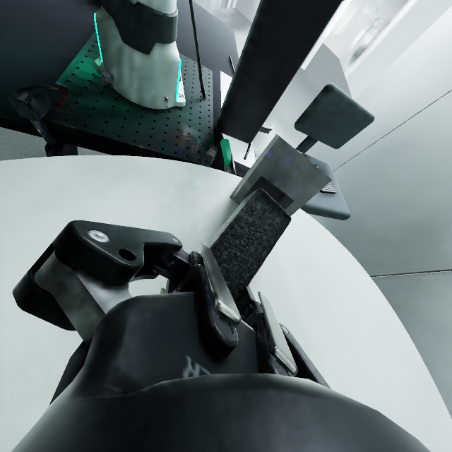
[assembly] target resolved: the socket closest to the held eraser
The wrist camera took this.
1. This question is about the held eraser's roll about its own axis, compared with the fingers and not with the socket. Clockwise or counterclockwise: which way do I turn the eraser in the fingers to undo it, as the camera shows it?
counterclockwise
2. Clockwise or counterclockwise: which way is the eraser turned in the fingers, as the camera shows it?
clockwise
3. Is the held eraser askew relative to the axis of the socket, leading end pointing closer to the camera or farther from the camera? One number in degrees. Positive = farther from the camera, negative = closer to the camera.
-27
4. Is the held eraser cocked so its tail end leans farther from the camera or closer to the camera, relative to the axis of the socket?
farther
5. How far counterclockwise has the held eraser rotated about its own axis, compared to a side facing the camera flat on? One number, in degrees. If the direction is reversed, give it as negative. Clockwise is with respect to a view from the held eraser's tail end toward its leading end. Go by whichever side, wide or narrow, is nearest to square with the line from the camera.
-18
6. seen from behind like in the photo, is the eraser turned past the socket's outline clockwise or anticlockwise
clockwise
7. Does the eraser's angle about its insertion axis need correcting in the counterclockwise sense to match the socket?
Yes.
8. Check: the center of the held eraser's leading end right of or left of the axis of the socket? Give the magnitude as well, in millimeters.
right, 0.3 mm
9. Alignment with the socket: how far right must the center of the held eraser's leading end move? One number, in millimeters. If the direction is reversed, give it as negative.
-0.3
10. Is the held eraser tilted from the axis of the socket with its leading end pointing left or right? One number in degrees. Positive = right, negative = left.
32
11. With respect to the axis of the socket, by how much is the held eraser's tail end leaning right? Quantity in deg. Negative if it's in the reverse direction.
-32
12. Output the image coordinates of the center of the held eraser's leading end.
(268, 205)
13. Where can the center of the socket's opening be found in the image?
(268, 198)
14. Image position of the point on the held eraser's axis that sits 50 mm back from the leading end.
(243, 240)
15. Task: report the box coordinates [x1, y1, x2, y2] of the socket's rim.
[243, 175, 294, 219]
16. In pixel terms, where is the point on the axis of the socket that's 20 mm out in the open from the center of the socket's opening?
(268, 206)
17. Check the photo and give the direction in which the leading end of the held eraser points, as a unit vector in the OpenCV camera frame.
[0.61, -0.75, 0.27]
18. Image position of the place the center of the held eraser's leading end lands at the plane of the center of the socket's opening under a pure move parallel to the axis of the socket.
(268, 198)
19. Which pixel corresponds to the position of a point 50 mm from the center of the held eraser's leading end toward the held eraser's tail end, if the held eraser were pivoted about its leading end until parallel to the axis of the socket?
(269, 231)
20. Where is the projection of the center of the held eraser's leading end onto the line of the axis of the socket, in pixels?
(268, 205)
